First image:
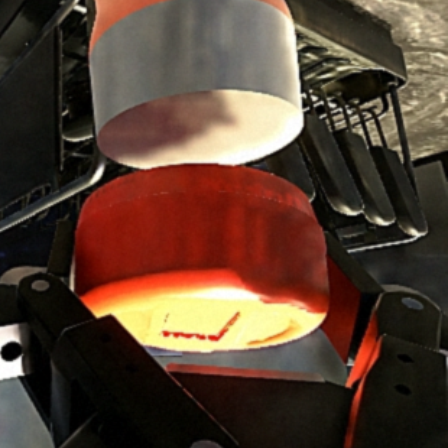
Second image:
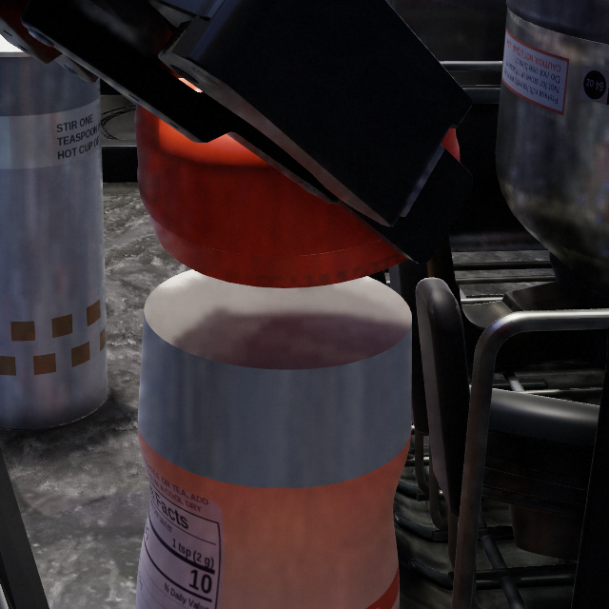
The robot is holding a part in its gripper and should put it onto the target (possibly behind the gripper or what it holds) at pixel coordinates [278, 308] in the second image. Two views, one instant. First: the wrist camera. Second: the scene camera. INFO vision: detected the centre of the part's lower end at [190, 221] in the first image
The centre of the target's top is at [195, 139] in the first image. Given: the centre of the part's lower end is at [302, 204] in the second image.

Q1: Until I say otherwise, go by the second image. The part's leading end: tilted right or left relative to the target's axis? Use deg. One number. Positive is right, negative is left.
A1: +6
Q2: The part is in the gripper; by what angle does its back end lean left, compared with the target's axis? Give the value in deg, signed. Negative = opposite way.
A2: +6
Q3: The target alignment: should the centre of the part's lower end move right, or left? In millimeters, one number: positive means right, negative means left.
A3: -4.7
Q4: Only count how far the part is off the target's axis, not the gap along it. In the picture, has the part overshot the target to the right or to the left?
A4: It has overshot to the right.
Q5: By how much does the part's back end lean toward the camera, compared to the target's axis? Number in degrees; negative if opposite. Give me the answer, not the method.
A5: +11
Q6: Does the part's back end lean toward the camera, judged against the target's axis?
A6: Yes
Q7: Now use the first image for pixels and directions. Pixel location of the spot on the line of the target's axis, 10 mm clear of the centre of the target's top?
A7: [197, 167]
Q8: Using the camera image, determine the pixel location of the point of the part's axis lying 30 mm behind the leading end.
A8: [194, 314]
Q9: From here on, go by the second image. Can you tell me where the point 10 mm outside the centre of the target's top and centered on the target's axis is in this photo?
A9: [280, 271]
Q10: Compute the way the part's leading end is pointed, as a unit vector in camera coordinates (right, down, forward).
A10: [0.07, 0.82, 0.57]
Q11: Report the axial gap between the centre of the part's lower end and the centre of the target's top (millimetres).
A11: 27.6 mm
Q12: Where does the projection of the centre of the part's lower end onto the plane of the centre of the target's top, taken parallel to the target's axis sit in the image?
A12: [297, 309]
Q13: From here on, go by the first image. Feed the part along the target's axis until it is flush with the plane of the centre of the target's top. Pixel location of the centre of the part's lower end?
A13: [183, 143]
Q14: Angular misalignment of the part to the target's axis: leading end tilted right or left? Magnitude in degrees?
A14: Right, 2°
